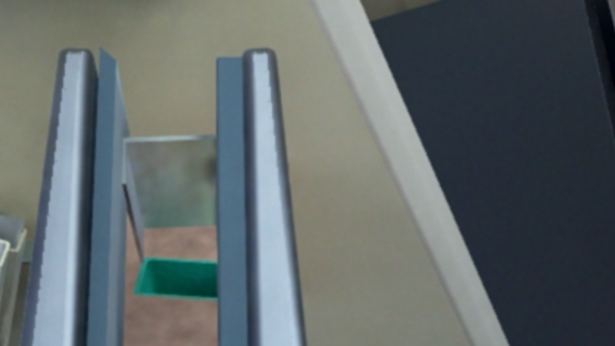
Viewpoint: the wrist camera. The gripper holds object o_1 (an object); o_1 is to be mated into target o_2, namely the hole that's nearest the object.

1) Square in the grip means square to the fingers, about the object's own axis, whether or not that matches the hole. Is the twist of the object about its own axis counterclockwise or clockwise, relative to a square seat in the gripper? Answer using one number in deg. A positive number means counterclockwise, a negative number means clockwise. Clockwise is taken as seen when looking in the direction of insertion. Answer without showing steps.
2

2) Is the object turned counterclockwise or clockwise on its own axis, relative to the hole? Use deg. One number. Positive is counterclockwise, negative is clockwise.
10

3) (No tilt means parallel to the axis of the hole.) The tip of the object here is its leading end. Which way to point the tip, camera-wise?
Toward the camera.

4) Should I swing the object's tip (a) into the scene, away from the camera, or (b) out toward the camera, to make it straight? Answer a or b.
b

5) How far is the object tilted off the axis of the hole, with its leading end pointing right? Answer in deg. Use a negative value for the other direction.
0

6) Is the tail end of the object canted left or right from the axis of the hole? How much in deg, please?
0°

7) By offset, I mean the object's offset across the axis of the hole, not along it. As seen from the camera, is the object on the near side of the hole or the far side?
near

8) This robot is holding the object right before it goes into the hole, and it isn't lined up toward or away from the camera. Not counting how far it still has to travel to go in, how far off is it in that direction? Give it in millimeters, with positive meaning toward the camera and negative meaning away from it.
+3 mm

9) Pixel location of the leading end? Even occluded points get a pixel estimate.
(180, 242)

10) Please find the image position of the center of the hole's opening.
(184, 278)

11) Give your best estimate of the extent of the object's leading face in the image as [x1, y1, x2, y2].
[139, 221, 221, 262]

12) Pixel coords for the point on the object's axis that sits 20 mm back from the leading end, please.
(175, 199)

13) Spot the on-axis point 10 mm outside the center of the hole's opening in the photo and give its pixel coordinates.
(178, 236)

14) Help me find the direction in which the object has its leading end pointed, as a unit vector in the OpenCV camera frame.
[-0.02, 0.38, 0.93]

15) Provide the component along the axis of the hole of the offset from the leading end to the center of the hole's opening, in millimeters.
12

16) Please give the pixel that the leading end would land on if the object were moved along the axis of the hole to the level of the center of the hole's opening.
(186, 291)

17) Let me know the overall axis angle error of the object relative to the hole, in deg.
26
